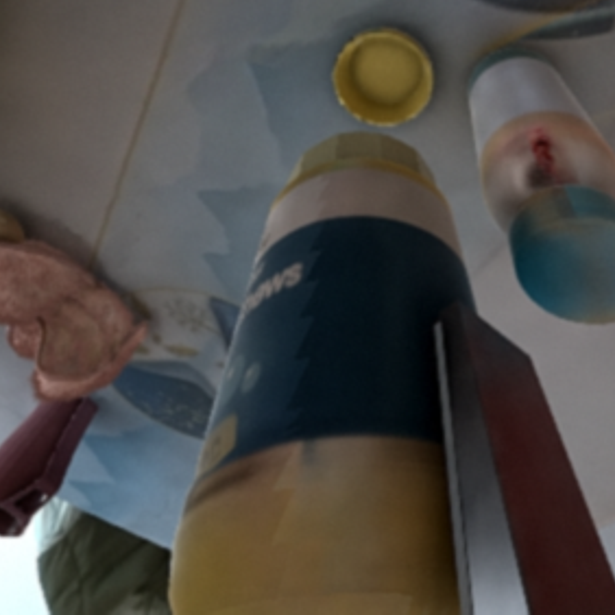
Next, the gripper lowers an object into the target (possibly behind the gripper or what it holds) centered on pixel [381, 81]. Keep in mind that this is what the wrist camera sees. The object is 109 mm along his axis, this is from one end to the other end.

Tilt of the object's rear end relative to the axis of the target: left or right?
Right

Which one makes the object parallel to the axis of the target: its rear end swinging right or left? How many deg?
Left, 10°

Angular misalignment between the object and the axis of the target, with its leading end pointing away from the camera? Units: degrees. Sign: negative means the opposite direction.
-2

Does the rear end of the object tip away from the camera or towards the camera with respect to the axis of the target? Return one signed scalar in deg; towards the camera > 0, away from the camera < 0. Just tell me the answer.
-2

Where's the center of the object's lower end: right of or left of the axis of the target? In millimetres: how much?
Right, 5 mm

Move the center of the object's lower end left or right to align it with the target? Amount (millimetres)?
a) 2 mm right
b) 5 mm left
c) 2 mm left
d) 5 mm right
b

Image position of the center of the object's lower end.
(361, 189)

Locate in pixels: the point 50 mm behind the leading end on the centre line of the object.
(360, 314)

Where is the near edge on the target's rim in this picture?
(394, 38)

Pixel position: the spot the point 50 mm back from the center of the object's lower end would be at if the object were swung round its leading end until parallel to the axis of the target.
(330, 303)

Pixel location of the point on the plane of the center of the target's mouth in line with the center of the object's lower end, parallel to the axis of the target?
(391, 82)
